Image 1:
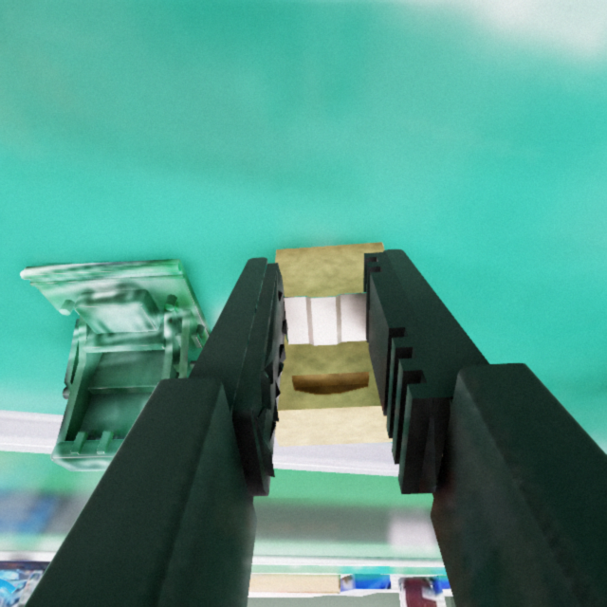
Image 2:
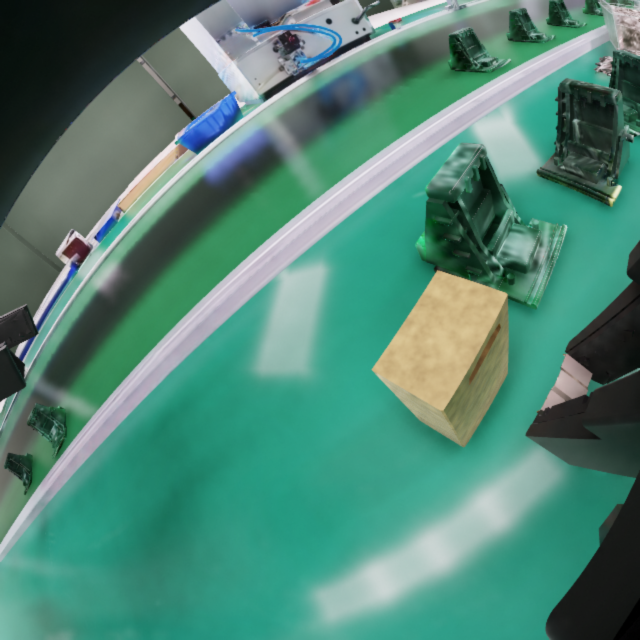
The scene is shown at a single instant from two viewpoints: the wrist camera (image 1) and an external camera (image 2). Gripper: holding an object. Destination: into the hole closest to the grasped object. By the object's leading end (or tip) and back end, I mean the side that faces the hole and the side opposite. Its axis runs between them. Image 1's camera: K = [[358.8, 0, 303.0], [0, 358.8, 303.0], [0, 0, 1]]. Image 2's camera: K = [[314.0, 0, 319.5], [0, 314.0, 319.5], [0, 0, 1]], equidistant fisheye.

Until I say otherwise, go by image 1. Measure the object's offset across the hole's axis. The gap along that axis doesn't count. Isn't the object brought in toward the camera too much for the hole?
Yes
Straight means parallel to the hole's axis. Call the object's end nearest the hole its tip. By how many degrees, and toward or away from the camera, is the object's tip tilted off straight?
25 degrees, toward the camera.
